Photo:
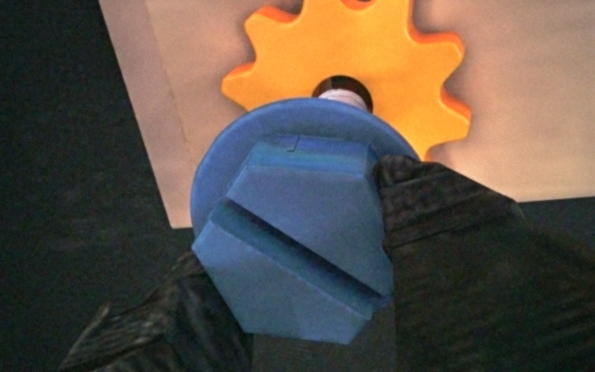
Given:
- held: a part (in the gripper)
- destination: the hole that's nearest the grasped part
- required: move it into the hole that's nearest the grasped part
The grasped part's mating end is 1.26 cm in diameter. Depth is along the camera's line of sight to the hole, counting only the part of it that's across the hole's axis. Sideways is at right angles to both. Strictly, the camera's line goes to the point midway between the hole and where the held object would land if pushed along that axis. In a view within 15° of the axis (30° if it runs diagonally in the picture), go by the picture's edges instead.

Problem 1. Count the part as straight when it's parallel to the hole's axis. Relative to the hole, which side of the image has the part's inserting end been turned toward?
Left
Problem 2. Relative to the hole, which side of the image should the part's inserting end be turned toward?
Right
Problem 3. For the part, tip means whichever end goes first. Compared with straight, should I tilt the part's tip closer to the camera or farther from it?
Closer to the camera.
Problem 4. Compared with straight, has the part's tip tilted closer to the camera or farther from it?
Farther from the camera.
